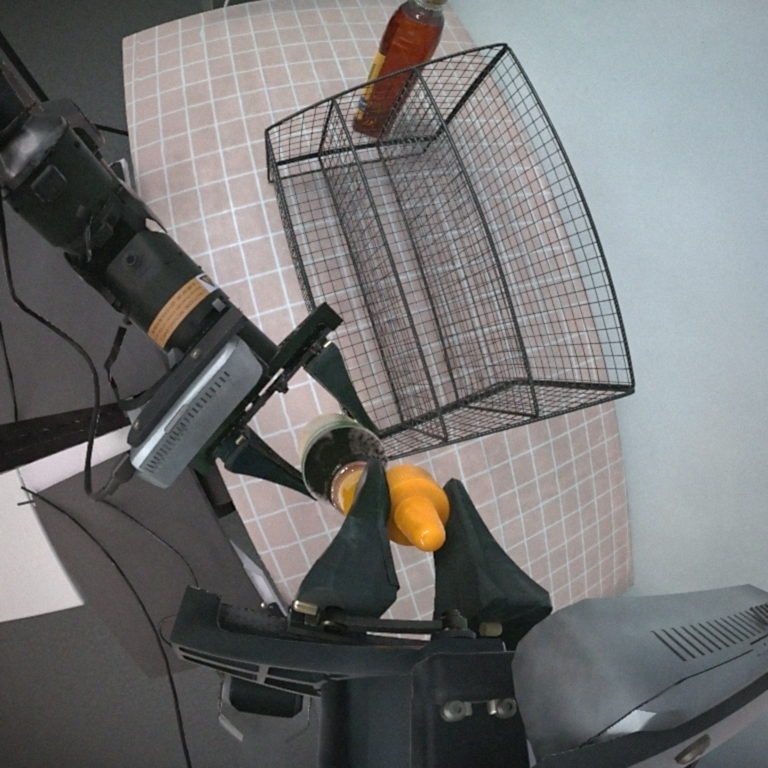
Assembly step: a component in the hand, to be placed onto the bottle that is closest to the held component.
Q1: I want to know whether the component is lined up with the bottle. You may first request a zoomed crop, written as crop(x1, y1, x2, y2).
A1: crop(290, 380, 500, 590)
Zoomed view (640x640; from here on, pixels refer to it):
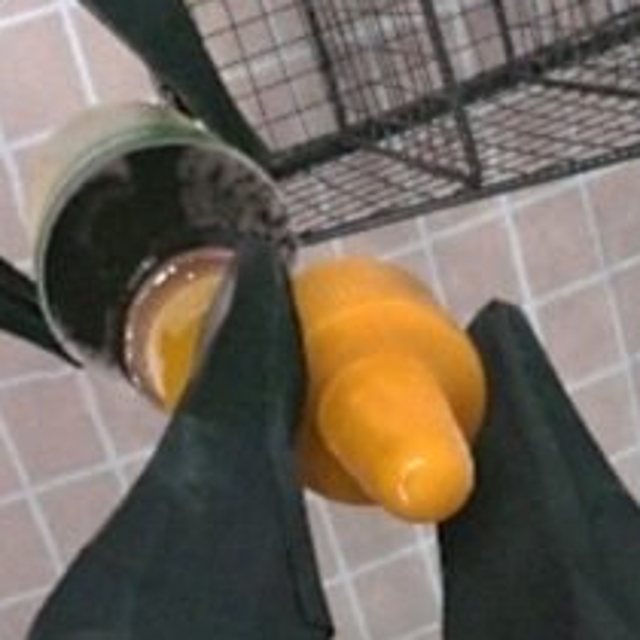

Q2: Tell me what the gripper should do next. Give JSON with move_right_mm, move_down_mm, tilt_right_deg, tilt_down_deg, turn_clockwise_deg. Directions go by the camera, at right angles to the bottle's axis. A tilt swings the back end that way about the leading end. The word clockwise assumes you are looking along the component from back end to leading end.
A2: {"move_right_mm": -13.0, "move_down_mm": 5.6, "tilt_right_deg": 6, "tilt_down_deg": -1, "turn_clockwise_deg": 0}

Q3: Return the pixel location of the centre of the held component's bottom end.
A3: (349, 360)

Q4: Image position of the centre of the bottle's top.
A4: (243, 377)

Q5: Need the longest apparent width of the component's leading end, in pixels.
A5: 217 px

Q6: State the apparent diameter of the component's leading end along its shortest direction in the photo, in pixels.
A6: 197 px

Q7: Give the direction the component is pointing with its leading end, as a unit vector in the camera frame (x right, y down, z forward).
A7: [-0.14, -0.04, 0.99]

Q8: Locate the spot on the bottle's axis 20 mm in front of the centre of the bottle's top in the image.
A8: (275, 422)

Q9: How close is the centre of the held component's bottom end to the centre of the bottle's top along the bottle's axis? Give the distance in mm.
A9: 12.4 mm

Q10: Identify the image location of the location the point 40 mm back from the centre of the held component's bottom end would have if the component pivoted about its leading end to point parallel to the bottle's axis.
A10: (454, 462)

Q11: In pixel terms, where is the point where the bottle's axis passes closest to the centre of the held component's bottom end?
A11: (262, 404)

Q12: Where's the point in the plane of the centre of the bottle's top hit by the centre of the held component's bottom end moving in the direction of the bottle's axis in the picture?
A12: (325, 337)
